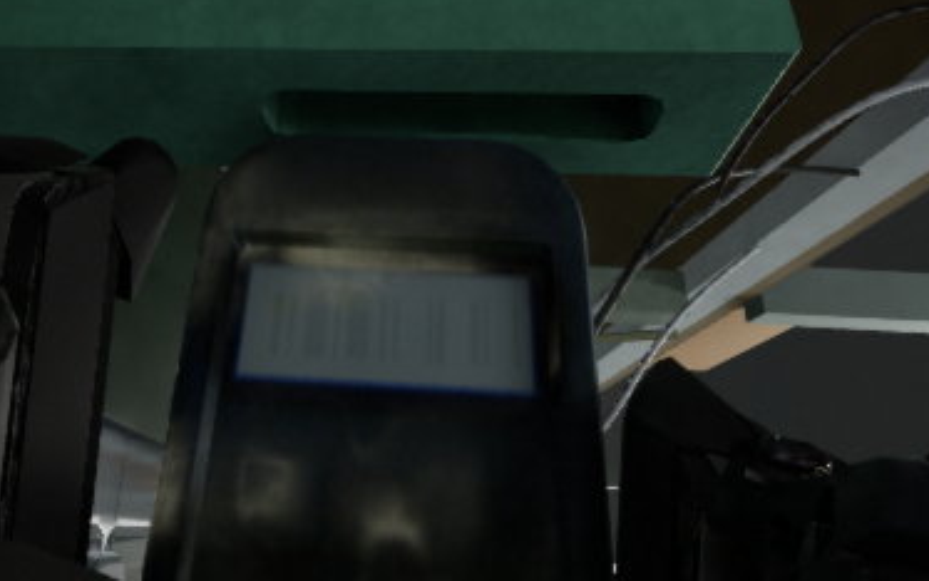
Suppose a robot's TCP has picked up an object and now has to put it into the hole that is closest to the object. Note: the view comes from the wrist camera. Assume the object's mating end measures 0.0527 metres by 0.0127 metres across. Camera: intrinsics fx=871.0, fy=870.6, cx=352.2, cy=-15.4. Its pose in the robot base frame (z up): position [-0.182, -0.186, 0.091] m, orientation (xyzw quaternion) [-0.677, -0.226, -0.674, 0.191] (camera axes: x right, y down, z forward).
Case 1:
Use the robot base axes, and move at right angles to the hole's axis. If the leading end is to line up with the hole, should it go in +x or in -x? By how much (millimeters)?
9 mm -x

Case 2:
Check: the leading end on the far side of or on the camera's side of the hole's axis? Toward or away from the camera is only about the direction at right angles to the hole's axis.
Far side

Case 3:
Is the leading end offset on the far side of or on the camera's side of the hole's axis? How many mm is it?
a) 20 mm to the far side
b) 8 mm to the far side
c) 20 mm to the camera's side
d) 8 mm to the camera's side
b

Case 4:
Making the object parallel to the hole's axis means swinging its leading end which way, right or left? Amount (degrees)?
1.3° left

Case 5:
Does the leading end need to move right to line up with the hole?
Yes

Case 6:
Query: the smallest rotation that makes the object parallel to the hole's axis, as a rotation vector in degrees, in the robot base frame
[-1, 0, 1]

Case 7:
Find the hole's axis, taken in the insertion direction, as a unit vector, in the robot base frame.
[0.00, 1.00, 0.00]

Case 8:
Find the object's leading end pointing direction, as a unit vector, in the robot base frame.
[0.02, 1.00, 0.02]

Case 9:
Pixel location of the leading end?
(395, 145)

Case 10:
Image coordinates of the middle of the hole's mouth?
(458, 117)

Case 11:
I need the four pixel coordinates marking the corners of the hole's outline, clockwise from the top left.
(255, 89), (672, 94), (647, 144), (271, 137)

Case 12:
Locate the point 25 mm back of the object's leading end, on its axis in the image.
(387, 317)

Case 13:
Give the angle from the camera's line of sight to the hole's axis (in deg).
64.2

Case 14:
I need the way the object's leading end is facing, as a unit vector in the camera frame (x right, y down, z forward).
[0.07, -0.81, 0.58]

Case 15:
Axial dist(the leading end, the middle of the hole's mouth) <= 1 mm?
Yes

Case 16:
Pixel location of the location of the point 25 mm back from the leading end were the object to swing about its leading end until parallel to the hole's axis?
(391, 318)

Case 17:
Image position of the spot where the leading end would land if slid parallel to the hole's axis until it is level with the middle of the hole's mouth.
(395, 141)

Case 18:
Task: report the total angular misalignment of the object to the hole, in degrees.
1.8
